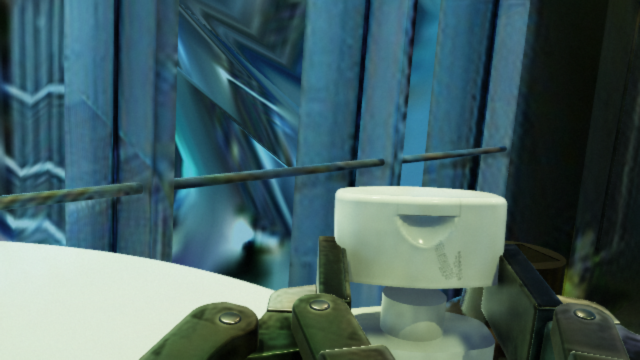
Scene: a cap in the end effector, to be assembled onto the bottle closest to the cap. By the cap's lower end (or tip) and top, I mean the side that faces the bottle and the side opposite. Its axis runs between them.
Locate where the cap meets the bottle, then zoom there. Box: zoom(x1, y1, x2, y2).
zoom(270, 60, 550, 340)
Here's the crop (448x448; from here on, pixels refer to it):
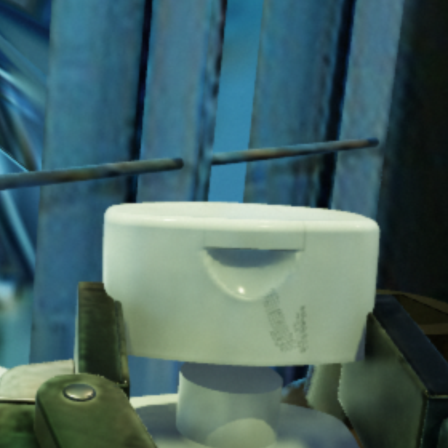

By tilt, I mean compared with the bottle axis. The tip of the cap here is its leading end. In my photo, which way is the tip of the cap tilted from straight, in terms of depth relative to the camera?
Toward the camera

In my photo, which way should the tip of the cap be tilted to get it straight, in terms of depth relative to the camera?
Away from the camera

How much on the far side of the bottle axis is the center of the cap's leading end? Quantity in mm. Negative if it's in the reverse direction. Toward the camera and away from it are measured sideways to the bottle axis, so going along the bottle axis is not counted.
-0.3
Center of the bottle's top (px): (231, 373)
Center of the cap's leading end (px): (232, 343)
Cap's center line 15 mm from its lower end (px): (236, 258)
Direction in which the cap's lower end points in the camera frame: [-0.03, 1.00, 0.09]
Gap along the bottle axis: 5.6 mm
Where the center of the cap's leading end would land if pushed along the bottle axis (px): (230, 373)
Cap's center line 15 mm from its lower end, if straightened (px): (240, 260)
